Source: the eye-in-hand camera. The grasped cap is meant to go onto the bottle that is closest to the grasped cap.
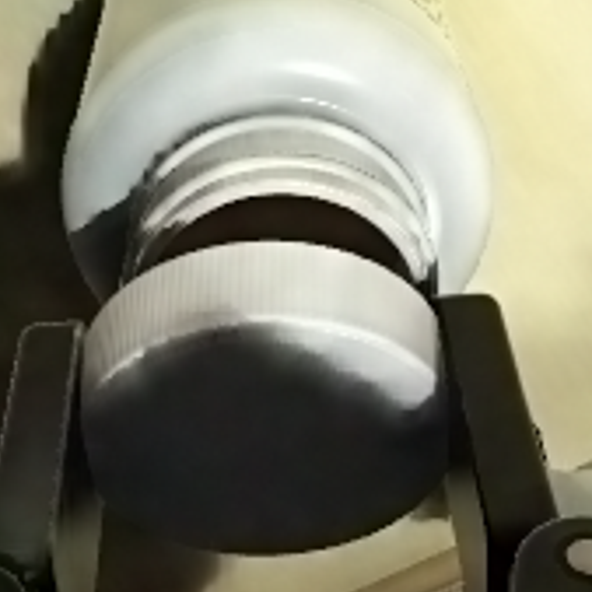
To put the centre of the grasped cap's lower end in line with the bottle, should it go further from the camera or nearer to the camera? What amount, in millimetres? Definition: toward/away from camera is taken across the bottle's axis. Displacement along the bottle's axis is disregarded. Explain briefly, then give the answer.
Leading end at (263, 370), bottle at (280, 315)
Gap along the axis ≈ 8.1 mm
Pushed straight on, it lands at (262, 330)
Its miss has a component of 14.1 px further from the camera
Scale that way ≈ 7.29 px/mm
Offset = 14.1 / 7.29 = 1.9 mm
So: nearer, 1.9 mm

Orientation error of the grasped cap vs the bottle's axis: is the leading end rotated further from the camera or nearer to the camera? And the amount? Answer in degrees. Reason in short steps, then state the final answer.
If it were straight, the grasped cap would be seen about 35° from end-on
It's seen about 50° from end-on
Its tail end leans 50 - 35 = 15° further from the camera, so its leading end points nearer to the camera
So: nearer, 15°
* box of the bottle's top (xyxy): [127, 181, 433, 438]
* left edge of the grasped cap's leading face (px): (80, 376)
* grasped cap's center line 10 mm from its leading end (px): (266, 442)
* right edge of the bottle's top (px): (434, 313)
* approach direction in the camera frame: [0.04, -0.47, 0.88]
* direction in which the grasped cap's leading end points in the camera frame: [0.00, -0.68, 0.73]
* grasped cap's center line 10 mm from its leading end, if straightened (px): (263, 425)
